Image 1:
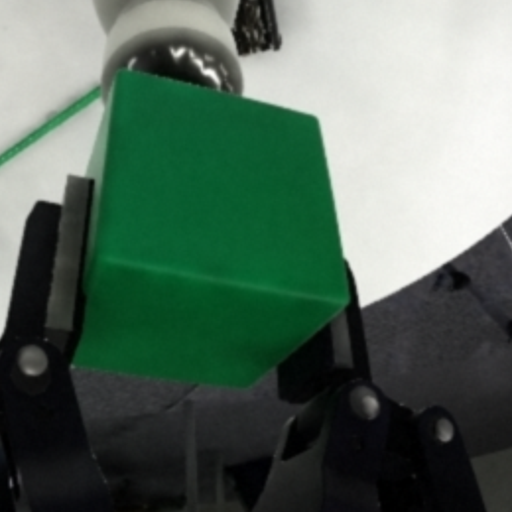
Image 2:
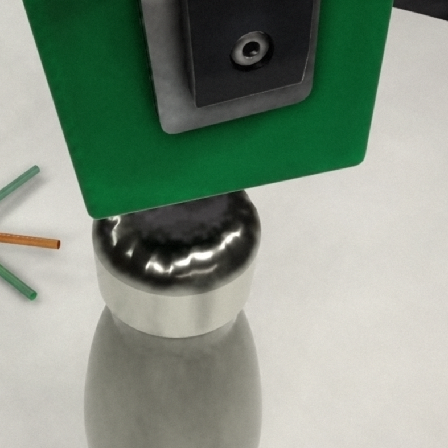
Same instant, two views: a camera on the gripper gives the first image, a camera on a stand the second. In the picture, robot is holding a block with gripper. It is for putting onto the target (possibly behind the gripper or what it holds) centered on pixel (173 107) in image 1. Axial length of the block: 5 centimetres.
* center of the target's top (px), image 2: (175, 202)
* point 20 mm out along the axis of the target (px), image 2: (177, 135)
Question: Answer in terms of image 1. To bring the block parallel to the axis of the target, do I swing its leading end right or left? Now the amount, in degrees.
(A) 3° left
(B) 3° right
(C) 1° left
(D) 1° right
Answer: A
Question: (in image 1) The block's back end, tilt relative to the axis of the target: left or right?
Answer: left
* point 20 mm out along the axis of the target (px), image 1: (176, 154)
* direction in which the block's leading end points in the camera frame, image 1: [0.05, -0.79, 0.61]
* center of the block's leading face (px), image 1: (190, 158)
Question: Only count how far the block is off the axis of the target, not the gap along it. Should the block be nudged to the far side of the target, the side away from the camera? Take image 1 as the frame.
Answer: Yes
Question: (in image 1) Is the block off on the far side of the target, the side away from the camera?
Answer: No
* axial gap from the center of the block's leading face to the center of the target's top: 25.1 mm
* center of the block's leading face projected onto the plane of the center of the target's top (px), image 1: (185, 99)
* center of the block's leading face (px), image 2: (198, 119)
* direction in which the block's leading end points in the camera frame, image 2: [0.22, 0.63, 0.74]
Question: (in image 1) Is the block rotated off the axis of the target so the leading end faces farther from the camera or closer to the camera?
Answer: closer
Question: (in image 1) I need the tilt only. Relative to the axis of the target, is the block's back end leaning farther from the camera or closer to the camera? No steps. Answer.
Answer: farther
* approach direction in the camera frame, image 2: [0.10, 0.64, 0.76]
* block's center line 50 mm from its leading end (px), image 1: (188, 340)
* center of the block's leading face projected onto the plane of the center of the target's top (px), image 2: (193, 207)
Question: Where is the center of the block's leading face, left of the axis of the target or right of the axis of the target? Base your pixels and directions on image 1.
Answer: right
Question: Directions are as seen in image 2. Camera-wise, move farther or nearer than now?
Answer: Farther
